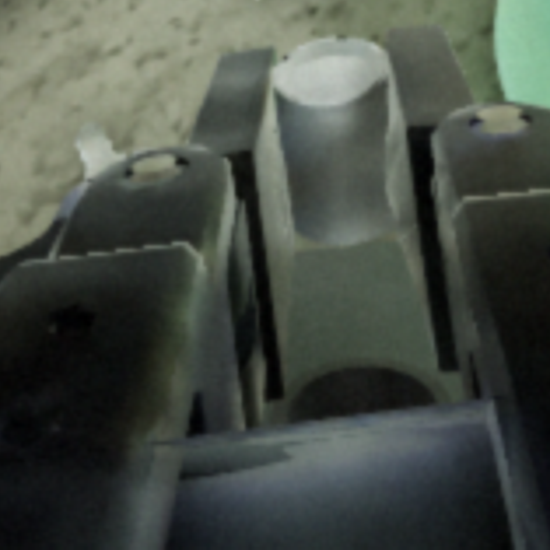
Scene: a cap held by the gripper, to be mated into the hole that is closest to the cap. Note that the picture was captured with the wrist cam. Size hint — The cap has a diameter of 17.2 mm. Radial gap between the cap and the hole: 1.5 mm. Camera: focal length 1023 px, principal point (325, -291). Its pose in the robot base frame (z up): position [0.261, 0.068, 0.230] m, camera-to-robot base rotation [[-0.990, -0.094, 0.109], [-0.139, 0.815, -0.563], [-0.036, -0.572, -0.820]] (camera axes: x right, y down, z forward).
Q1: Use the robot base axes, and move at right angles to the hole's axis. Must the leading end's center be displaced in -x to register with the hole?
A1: No

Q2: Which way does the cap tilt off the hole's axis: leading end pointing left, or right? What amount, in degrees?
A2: Right, 4.4 degrees

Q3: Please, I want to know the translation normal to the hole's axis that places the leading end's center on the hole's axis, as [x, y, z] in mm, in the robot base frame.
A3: [1.7, -6.6, -10.9]

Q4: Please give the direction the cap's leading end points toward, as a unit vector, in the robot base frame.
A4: [-0.20, 0.65, -0.74]

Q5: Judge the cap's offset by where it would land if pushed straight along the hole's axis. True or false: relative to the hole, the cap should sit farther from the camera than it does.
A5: True

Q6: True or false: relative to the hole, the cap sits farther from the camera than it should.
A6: False

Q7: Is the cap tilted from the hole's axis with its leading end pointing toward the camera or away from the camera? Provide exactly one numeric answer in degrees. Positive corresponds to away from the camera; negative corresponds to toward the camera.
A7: 15.4

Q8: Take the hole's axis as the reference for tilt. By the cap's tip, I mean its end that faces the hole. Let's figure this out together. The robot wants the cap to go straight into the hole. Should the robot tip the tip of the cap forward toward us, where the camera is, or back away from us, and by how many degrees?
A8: Forward toward us, 15.4 degrees.

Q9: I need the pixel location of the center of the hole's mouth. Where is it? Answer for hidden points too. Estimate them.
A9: (362, 411)

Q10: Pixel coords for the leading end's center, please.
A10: (351, 197)

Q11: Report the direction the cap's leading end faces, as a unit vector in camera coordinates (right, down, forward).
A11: [0.14, 0.97, 0.22]

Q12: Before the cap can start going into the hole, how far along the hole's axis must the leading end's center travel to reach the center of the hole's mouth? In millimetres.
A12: 33.2 mm

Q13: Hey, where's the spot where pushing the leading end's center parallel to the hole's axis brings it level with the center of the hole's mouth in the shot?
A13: (369, 479)
